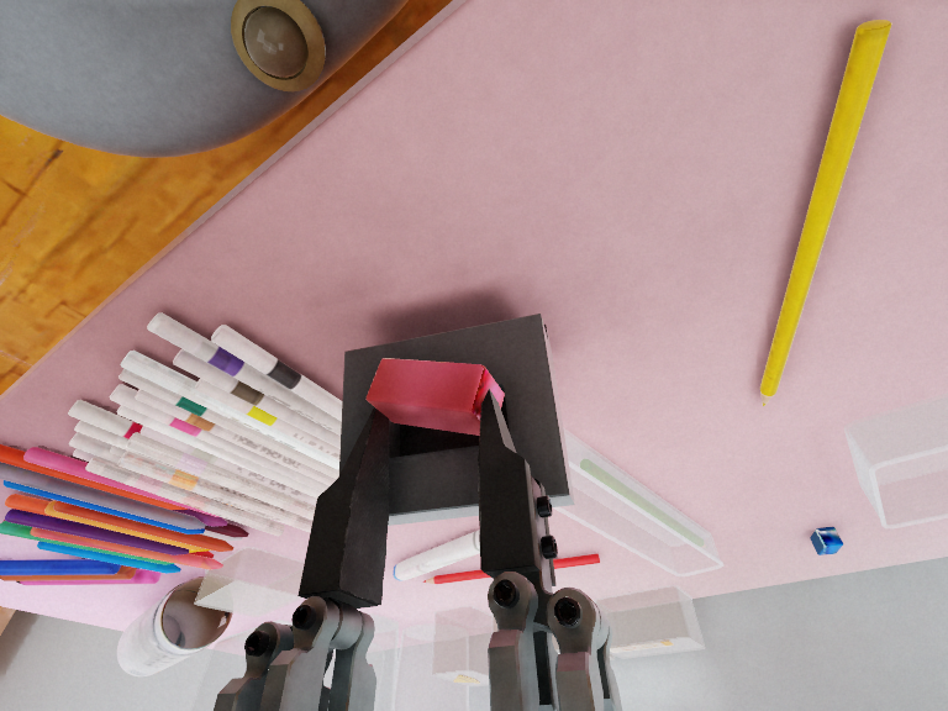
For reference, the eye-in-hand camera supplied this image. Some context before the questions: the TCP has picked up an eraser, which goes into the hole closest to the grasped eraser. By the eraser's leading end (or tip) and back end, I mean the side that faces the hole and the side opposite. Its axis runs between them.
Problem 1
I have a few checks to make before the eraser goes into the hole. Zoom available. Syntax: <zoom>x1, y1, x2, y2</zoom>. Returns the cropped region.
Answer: <zoom>320, 300, 600, 580</zoom>
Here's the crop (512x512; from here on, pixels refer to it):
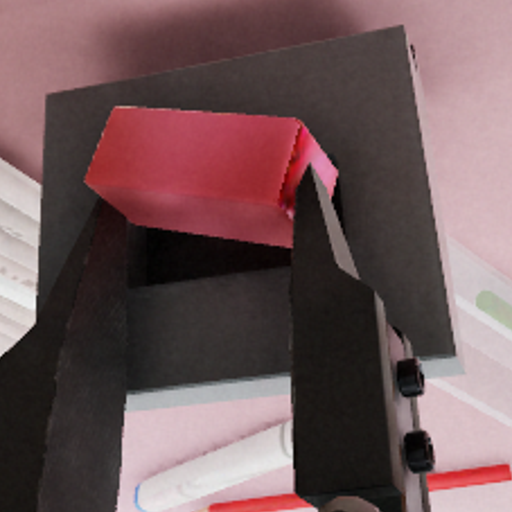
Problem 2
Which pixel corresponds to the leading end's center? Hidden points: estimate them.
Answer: (233, 200)
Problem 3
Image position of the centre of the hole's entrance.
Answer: (229, 221)
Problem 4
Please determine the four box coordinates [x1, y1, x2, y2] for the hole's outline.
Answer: [122, 152, 348, 289]
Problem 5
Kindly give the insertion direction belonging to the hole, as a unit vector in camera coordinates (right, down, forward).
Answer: [0.25, 0.40, 0.88]
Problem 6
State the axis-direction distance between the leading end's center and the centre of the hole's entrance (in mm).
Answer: 6.7
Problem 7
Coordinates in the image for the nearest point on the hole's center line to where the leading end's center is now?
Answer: (218, 211)
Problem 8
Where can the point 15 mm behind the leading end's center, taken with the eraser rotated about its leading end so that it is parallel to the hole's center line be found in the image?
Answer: (207, 174)
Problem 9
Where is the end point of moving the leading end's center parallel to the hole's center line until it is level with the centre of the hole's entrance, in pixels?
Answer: (243, 210)
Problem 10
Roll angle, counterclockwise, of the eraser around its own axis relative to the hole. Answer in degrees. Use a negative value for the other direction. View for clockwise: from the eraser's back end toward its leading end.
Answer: -19
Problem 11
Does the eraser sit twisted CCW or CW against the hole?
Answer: It sits twisted 19° CW.
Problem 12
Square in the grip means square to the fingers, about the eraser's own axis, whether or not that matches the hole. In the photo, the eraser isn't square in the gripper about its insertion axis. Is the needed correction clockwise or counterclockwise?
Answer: Counterclockwise
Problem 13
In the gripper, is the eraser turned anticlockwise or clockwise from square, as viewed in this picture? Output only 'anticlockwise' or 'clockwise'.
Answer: clockwise
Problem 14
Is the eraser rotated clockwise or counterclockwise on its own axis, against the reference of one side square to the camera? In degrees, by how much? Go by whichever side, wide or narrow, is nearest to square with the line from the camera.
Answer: 32° counterclockwise
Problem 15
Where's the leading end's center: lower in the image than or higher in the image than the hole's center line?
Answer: Higher
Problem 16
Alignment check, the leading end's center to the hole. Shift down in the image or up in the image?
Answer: Down
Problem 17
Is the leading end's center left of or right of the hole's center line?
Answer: Right
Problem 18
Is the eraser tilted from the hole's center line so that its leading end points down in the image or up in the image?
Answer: Down
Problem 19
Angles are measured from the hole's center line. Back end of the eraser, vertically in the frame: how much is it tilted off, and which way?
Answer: 8°, up
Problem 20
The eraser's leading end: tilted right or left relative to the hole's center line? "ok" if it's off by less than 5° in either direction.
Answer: Right
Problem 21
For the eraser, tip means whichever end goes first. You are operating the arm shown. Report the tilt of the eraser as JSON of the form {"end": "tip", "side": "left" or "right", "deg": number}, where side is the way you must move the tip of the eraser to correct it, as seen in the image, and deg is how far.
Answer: {"end": "tip", "side": "left", "deg": 7}
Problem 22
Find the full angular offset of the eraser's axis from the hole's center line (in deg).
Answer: 11
